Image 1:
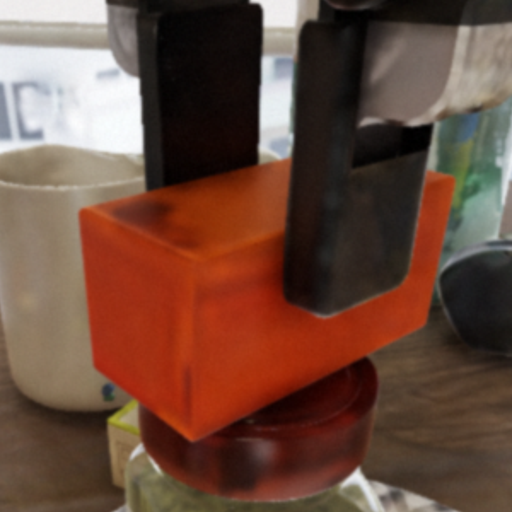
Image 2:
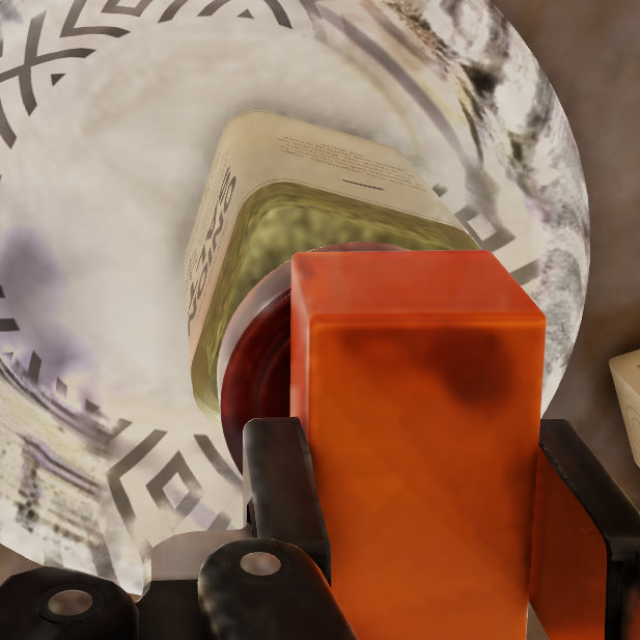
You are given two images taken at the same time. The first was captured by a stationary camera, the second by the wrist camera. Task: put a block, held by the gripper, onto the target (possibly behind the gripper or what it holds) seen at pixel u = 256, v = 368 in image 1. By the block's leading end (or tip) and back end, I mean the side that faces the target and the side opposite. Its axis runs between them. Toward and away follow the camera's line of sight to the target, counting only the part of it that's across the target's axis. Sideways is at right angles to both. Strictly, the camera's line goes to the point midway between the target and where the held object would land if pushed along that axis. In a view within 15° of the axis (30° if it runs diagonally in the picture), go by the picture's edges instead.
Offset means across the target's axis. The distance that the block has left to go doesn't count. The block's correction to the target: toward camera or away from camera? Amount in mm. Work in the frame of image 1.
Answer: Toward camera, 5.6 mm.
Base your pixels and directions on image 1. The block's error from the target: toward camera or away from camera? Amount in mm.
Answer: Away from camera, 5.6 mm.
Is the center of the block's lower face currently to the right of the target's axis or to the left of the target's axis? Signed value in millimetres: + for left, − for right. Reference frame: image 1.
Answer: -1.8
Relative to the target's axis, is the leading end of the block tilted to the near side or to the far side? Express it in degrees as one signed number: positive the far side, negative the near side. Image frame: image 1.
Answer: 0.5
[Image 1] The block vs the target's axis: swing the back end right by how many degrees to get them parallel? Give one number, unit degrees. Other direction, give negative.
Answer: -0.1
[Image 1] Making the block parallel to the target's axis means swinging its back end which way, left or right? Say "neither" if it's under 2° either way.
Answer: neither
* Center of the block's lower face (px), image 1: (267, 347)
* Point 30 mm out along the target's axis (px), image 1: (265, 203)
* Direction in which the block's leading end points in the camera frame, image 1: [0.01, 0.84, 0.55]
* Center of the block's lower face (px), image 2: (385, 442)
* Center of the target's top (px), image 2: (367, 405)
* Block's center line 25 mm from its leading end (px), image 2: (415, 523)
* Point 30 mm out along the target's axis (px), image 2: (402, 501)
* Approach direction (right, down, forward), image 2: [0.00, -0.27, 0.96]
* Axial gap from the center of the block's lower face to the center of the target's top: 1.3 mm
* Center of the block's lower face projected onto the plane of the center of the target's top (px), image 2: (384, 438)
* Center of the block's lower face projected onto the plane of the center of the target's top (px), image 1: (267, 353)
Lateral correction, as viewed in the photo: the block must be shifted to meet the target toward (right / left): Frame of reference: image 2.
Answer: Left
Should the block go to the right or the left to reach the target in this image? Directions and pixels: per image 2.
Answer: The left
